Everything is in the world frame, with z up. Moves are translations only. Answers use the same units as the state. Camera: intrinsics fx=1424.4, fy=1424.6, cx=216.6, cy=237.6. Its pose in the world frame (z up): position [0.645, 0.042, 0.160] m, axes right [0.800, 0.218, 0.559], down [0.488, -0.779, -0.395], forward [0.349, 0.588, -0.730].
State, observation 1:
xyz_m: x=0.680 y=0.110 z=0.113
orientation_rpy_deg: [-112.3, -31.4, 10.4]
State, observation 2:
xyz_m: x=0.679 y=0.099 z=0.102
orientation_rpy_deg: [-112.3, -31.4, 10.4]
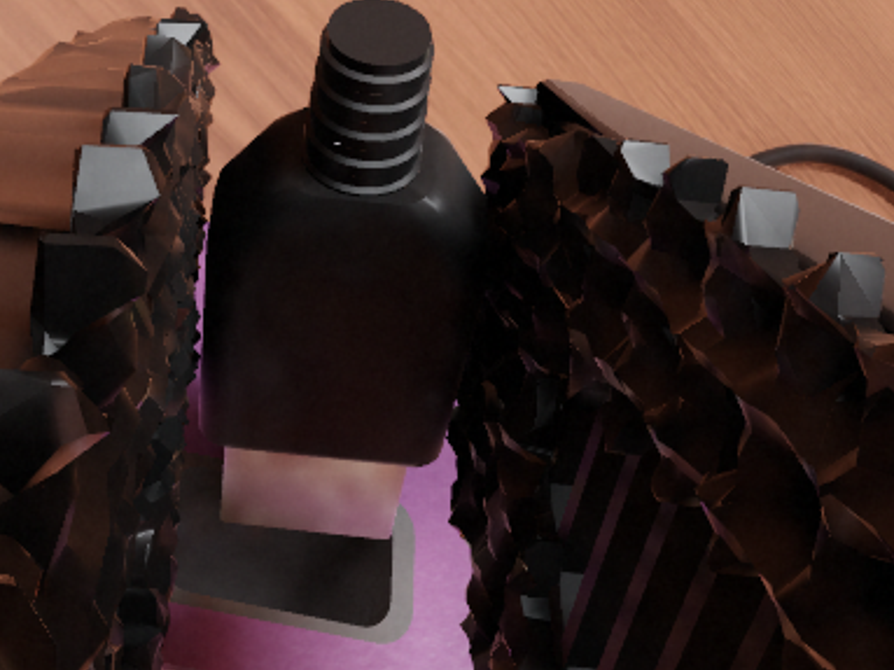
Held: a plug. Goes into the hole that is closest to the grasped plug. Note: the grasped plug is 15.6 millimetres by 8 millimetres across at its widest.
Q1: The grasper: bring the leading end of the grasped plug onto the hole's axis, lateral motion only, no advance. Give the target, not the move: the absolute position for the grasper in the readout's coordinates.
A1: x=0.679 y=0.097 z=0.102

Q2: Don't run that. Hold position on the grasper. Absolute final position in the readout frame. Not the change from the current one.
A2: x=0.679 y=0.099 z=0.102

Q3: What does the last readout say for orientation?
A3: [-112.3, -31.4, 10.4]
